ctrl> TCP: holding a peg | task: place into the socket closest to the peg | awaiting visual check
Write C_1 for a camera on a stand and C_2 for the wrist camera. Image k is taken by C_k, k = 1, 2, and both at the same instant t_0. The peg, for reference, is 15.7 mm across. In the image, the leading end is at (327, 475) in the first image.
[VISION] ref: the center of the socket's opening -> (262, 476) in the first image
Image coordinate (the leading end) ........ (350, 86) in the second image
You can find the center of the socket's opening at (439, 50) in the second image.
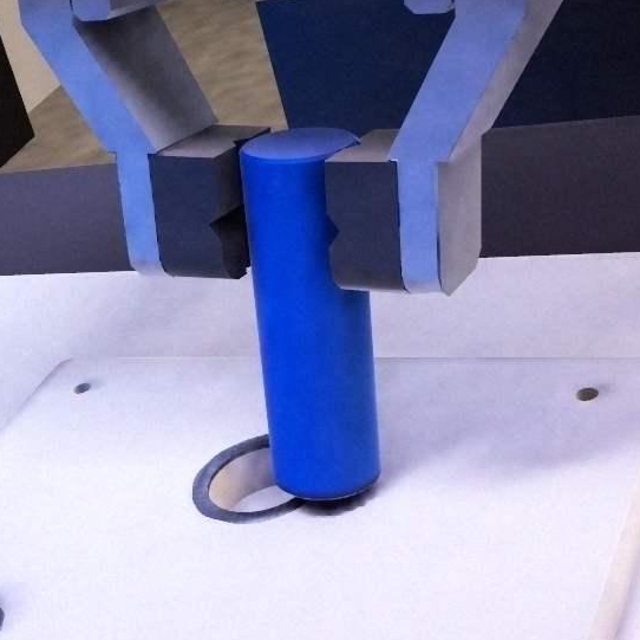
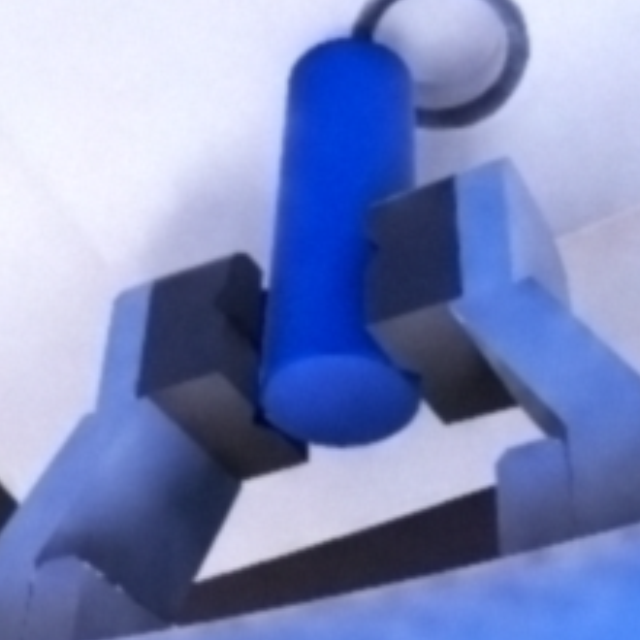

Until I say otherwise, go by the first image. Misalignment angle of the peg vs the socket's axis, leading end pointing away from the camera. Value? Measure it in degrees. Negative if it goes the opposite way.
-5
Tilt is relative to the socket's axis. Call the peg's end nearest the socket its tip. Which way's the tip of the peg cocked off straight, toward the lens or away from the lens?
Toward
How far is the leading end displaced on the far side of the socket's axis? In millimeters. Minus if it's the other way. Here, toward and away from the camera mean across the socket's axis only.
-7
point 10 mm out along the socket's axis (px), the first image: (245, 422)
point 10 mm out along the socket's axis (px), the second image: (444, 86)
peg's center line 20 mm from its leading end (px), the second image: (347, 195)
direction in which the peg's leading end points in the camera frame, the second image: [0.07, -0.69, 0.72]
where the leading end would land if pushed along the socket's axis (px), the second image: (350, 79)
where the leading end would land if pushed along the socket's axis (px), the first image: (330, 485)
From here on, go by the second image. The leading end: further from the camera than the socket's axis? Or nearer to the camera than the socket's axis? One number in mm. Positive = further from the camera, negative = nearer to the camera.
3
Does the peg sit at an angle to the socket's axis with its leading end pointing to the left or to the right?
right
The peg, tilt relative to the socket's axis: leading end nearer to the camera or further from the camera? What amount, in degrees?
11 degrees nearer
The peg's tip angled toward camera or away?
toward
